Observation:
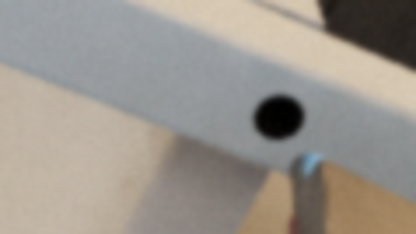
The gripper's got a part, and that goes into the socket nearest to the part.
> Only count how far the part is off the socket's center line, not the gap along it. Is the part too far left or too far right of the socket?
right
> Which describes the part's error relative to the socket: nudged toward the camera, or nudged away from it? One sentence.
It's nudged toward the camera.
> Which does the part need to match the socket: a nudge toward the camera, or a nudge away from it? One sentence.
It needs a nudge away from the camera.
